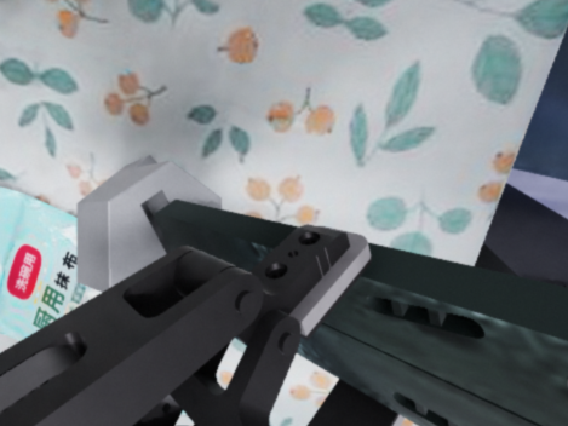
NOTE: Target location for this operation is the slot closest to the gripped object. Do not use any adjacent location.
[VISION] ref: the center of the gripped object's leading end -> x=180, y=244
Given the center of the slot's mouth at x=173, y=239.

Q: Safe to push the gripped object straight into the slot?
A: Not yet. Swing the gripped object's back end 9.5° up in the image and 2.4° away from the camera, pivoting on its leading end. Move the gripped object 2.8 mm up in the image and 2.0 mm toward the camera. Then guide it straight in.
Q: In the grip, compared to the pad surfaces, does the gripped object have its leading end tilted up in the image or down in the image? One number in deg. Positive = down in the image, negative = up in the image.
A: 0.0
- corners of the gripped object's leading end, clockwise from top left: x=153, y=214, x=172, y=201, x=204, y=271, x=187, y=286
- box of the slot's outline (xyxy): [140, 189, 203, 289]
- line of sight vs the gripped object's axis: 36.2°
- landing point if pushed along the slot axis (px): x=175, y=244
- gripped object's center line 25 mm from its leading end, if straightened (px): x=205, y=247
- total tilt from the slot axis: 9.8°
